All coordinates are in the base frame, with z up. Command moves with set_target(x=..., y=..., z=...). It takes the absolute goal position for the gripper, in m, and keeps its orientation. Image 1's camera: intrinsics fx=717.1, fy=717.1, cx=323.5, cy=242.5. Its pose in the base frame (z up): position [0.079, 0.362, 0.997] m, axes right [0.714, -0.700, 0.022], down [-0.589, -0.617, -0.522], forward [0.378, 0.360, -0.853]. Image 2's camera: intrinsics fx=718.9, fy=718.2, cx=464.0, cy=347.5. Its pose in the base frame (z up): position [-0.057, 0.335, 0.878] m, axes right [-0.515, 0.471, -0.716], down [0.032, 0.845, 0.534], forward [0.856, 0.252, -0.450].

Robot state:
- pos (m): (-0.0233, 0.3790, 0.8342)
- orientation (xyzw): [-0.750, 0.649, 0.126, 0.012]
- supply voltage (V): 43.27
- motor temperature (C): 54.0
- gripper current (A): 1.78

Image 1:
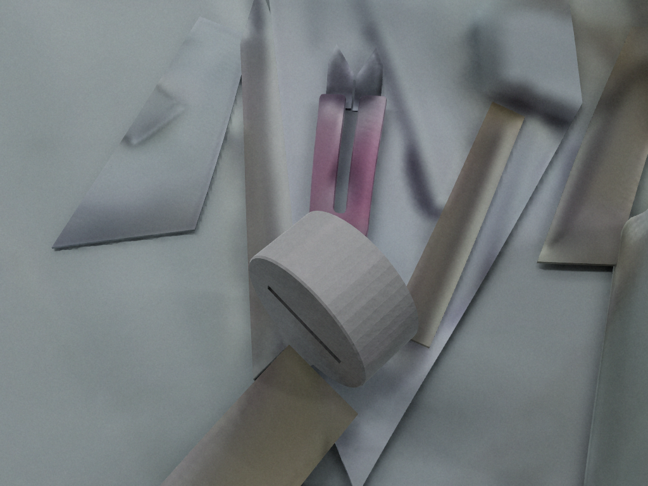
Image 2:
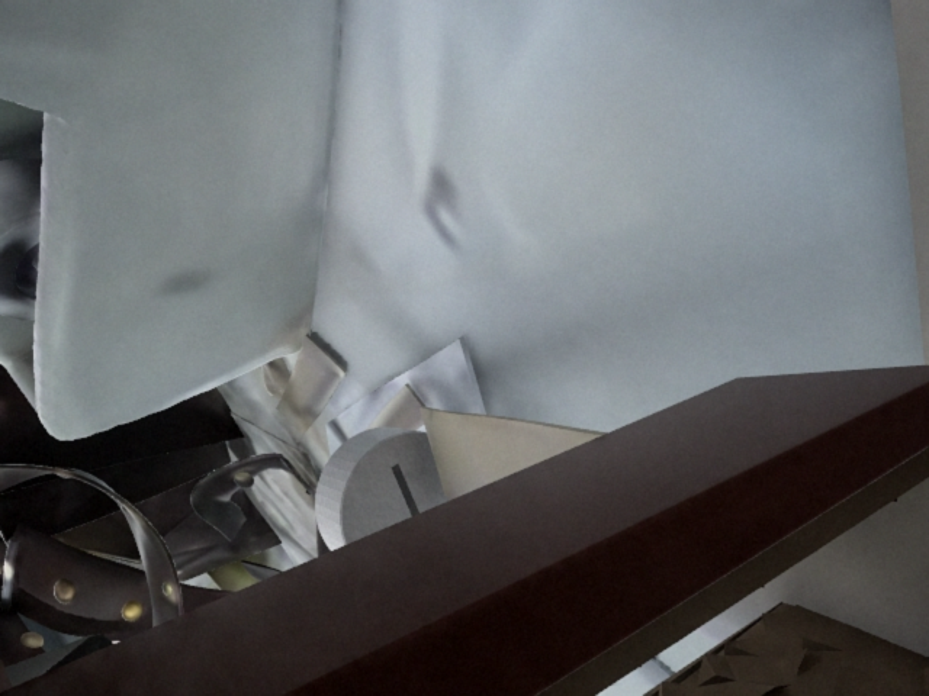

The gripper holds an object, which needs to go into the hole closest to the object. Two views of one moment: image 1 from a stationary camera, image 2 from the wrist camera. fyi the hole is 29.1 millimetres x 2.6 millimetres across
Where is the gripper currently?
(-0.0233, 0.3790, 0.8342)
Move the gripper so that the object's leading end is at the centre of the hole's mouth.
set_target(x=-0.0202, y=0.3905, z=0.8480)
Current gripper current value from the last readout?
1.78 A
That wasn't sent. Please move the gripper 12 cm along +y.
set_target(x=-0.0233, y=0.4990, z=0.8342)
